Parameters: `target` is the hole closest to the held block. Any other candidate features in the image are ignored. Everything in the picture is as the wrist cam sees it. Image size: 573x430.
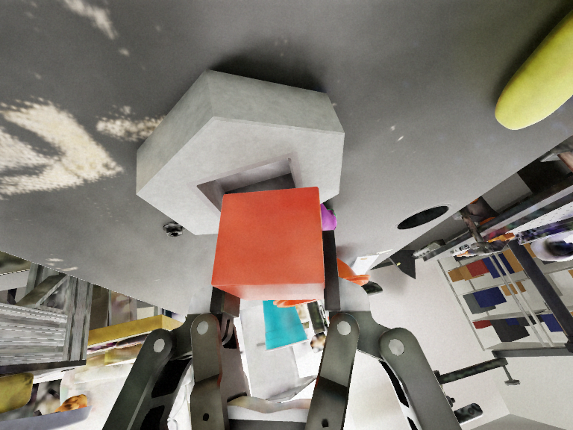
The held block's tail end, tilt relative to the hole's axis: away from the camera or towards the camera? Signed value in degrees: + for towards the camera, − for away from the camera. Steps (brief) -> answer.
If it were straight, the held block would be seen about 64° from end-on
It's seen about 63° from end-on
Its tail end leans 64 - 63 = 1° towards the camera, so its leading end points away from the camera
Answer: 1

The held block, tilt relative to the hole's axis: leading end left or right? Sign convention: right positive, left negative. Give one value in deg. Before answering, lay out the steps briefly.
Leading end at (278,211)
30 mm back along its center line: (277,264)
If it were straight, that would be at (291,262)
The difference has a component of 14.4 px left
At about 1.98 px/mm, that's 14.4 / 1.98 = 7.3 mm
Its tail end leans asin(7.3 / 30) = 14° that way, so its leading end points right
Answer: 14

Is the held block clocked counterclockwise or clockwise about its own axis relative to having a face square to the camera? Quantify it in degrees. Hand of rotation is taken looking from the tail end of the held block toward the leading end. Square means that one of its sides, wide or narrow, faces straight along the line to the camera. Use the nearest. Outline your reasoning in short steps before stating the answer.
Across its leading end, its midline runs from (238,214) to (320,208)
Square to the camera, that would run from (236,210) to (320,212)
So it's rolled about 12° counterclockwise
Answer: 12 degrees counterclockwise

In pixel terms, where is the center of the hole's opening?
(255,194)

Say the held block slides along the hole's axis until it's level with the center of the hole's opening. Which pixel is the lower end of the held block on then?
(273,190)

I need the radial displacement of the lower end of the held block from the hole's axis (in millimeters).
10.6
